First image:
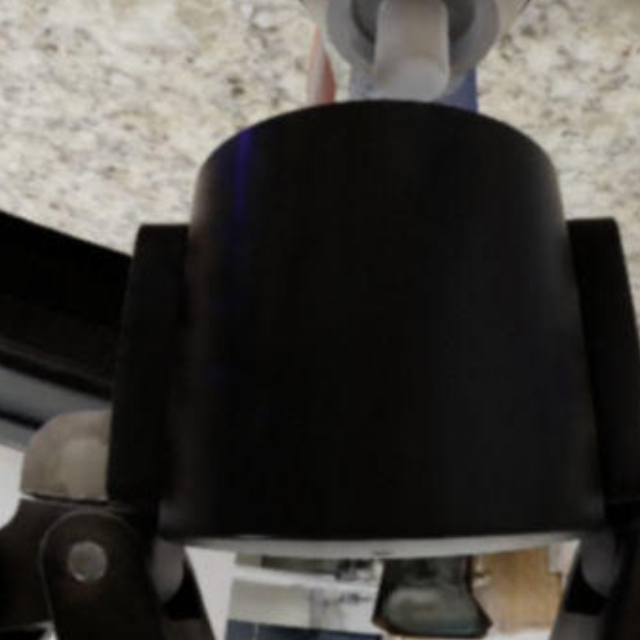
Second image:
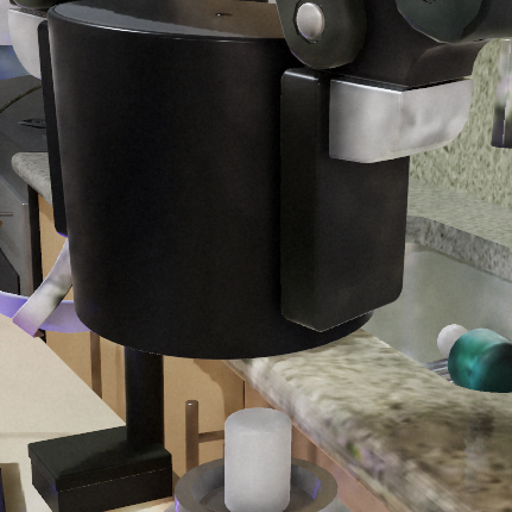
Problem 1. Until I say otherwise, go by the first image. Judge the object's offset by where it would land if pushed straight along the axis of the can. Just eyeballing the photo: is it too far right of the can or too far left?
It's too far left.
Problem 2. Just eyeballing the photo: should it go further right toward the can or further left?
It should go further right.
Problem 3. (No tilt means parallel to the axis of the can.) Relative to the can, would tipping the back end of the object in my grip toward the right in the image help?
No
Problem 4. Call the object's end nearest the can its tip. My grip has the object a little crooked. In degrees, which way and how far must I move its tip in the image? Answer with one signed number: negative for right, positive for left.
-4°
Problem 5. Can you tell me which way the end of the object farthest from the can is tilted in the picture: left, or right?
Right
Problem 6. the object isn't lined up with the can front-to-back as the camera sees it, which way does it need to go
forward, toward the camera
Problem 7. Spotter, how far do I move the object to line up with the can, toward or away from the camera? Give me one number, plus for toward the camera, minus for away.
+3 mm
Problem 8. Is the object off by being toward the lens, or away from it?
Away from the lens, 3 mm.
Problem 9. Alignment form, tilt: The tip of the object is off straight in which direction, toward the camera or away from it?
The tip is off straight by 6° toward the camera.
